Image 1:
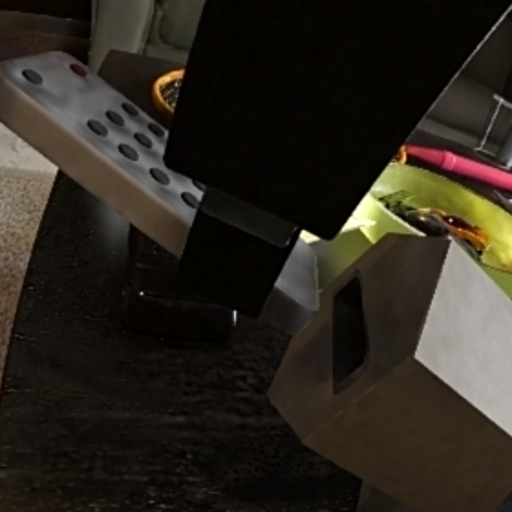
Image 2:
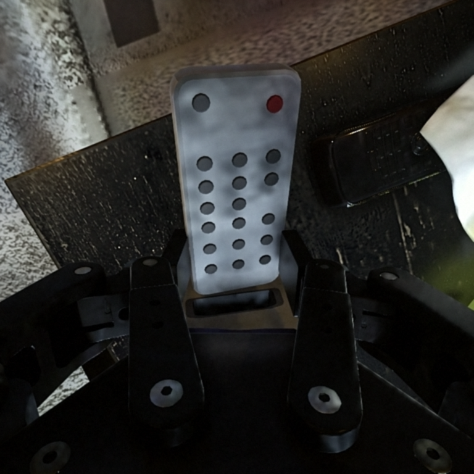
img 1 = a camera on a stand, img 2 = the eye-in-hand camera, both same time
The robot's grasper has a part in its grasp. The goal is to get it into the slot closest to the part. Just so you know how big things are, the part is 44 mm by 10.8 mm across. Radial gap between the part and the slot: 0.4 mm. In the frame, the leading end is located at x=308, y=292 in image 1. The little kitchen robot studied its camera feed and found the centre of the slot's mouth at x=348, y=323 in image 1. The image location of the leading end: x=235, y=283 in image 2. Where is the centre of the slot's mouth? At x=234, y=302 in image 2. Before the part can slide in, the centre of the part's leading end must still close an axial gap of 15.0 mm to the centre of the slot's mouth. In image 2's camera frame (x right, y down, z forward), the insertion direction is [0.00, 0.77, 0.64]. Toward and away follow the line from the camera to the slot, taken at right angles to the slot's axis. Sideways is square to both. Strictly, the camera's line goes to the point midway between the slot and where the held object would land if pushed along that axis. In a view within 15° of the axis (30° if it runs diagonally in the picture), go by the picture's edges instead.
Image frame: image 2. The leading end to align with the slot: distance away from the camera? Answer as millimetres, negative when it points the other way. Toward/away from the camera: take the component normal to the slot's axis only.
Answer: -1
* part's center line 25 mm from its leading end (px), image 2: x=235, y=245
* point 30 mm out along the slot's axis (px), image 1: x=268, y=259
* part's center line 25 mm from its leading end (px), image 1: x=237, y=238
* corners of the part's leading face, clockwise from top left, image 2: x=196, y=283, x=268, y=270, x=274, y=283, x=200, y=297
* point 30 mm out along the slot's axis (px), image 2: x=234, y=263
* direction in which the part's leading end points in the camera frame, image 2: [-0.01, 0.79, 0.62]
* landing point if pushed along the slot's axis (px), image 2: x=235, y=302
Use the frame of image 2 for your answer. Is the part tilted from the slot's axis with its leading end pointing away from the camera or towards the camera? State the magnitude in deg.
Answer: 2 degrees towards
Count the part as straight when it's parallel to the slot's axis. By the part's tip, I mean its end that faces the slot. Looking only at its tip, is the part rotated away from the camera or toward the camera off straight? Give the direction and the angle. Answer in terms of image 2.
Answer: Toward the camera, 2°
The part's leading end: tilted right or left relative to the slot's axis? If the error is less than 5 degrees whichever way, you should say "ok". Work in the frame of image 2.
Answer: ok
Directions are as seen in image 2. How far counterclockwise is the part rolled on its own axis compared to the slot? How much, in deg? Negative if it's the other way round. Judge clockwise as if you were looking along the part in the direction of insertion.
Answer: 5
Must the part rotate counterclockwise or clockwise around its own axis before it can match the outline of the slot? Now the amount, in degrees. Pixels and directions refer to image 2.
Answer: 5 degrees clockwise
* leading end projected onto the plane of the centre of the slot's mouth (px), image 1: x=347, y=323
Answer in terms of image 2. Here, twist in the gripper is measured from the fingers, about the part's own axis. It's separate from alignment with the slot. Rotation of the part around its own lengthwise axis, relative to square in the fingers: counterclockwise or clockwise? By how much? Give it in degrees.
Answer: 14 degrees counterclockwise
